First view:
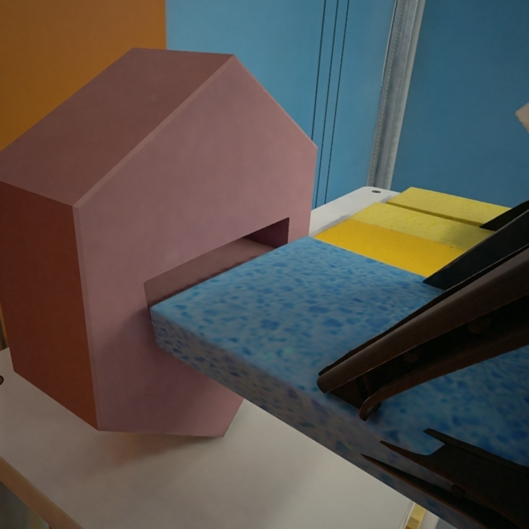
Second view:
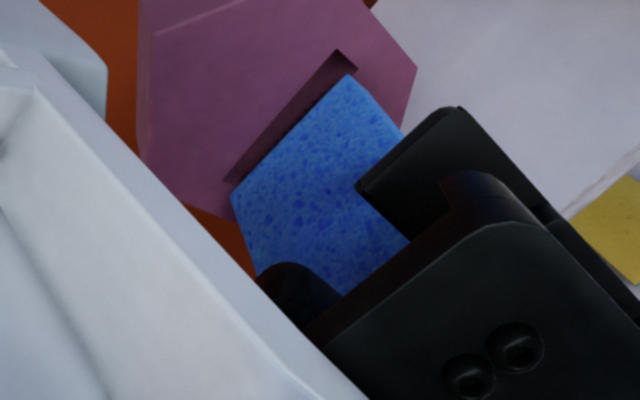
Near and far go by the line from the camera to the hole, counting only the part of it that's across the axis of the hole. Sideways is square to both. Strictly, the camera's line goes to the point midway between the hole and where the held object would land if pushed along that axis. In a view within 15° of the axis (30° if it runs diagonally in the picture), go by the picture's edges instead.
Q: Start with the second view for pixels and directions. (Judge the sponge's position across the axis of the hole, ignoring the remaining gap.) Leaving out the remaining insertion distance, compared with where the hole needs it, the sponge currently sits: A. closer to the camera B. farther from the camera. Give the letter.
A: B

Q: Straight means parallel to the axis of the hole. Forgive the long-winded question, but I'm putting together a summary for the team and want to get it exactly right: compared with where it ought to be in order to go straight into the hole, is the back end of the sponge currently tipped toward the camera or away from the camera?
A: Away

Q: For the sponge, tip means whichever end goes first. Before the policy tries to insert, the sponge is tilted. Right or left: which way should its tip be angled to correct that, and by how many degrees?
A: Left, 2.8 degrees

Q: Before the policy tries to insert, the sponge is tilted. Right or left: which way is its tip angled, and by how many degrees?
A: Right, 2.8 degrees
